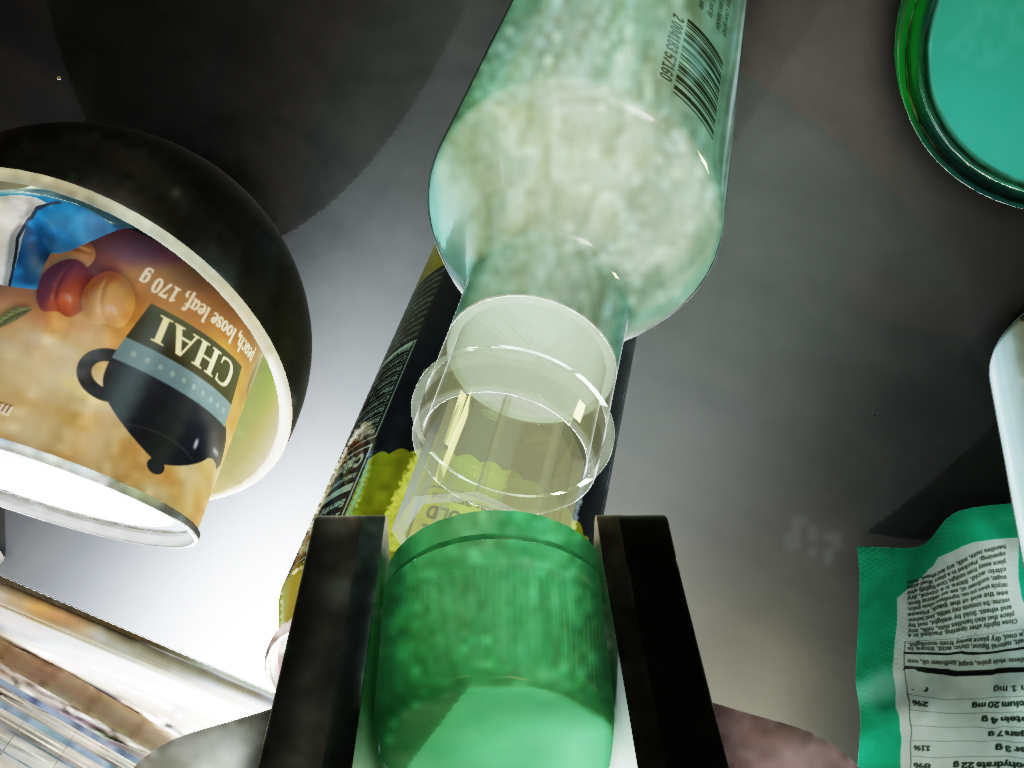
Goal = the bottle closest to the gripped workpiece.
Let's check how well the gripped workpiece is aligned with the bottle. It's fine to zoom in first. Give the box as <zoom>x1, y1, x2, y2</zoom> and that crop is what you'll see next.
<zoom>270, 258, 780, 768</zoom>
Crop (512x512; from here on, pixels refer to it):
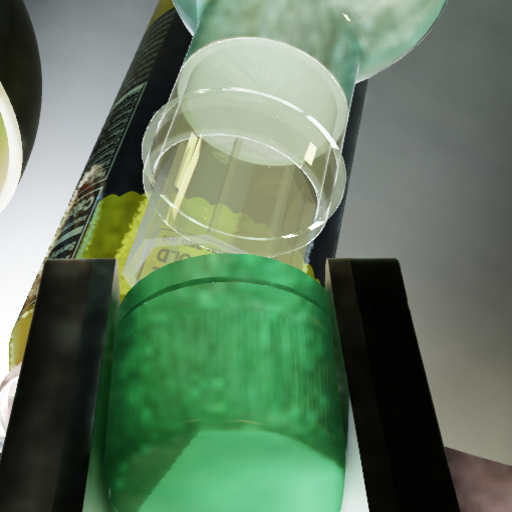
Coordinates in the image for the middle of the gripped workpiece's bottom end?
(227, 328)
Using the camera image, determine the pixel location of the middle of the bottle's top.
(207, 290)
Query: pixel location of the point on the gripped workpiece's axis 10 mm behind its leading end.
(228, 406)
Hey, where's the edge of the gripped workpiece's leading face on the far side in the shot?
(210, 394)
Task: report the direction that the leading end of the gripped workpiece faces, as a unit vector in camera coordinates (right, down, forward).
[-0.02, -0.65, 0.76]
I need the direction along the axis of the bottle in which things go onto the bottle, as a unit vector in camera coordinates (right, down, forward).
[0.21, -0.68, 0.70]
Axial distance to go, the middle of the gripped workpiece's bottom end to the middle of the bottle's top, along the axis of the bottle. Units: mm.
5.9 mm
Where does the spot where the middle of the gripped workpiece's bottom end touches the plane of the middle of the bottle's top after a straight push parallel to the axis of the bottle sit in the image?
(239, 285)
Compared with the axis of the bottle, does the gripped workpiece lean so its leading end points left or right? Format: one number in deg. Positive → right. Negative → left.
-12
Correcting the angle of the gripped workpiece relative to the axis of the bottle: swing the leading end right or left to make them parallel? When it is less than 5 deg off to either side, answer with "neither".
right
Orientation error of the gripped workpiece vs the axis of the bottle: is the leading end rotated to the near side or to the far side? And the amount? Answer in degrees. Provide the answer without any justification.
6 deg to the far side
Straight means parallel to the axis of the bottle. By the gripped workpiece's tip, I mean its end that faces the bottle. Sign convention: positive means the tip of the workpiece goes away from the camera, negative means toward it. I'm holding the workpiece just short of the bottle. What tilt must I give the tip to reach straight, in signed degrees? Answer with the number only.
-6
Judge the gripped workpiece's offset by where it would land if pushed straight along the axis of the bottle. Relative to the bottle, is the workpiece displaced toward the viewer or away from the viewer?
Toward the viewer
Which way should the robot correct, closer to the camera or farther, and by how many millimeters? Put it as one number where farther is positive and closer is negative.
+2.7 mm
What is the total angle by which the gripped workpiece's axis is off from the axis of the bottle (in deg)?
13
